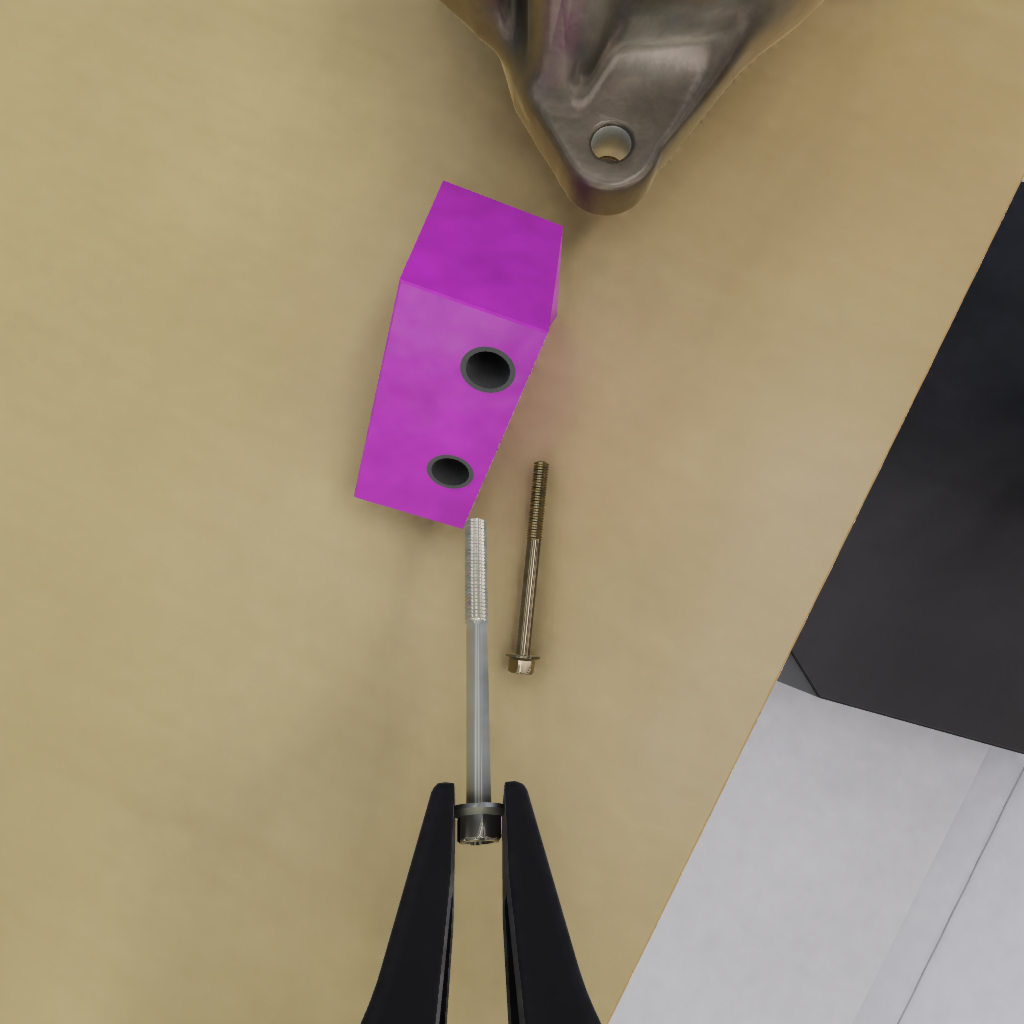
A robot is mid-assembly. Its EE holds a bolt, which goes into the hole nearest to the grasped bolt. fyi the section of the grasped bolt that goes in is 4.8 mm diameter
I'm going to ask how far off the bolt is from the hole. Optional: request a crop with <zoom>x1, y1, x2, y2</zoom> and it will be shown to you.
<zoom>360, 420, 630, 690</zoom>
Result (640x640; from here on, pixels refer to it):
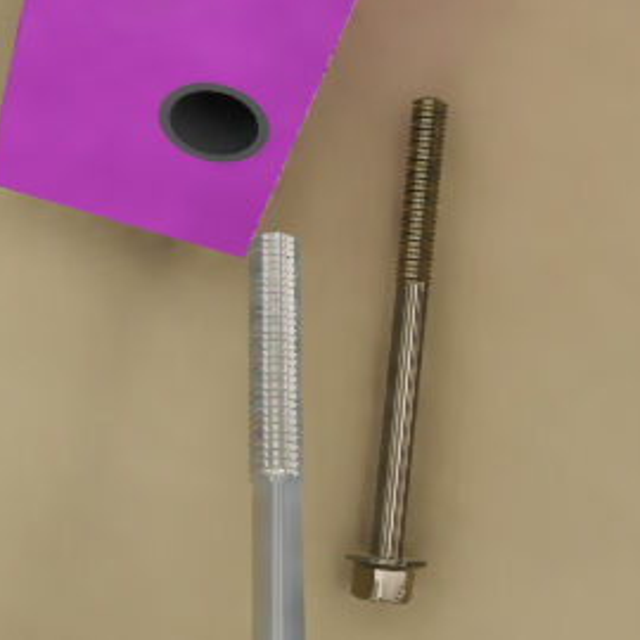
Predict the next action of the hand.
Swing the bolt's tail end 10° to the left and 6° nearer to the camera, pivoting on its leading end. Move the bolt 0.82 cm to the left and 0.49 cm further from the camera. Then slide it straight in.
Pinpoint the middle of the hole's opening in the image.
[213, 123]
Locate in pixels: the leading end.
[273, 240]
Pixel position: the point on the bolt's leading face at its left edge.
[248, 239]
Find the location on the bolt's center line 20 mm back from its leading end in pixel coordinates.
[276, 436]
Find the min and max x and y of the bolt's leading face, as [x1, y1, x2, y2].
[248, 226, 299, 254]
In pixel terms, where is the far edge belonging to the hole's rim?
[208, 153]
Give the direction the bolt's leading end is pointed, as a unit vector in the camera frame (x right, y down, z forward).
[-0.04, -0.83, 0.55]
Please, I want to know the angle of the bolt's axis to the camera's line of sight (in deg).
57
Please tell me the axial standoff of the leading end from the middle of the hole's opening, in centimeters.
1.76
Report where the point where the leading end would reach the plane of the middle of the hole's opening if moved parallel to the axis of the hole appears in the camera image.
[300, 108]
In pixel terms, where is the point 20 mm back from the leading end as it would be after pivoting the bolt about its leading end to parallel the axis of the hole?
[238, 418]
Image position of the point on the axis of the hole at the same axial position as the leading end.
[181, 254]
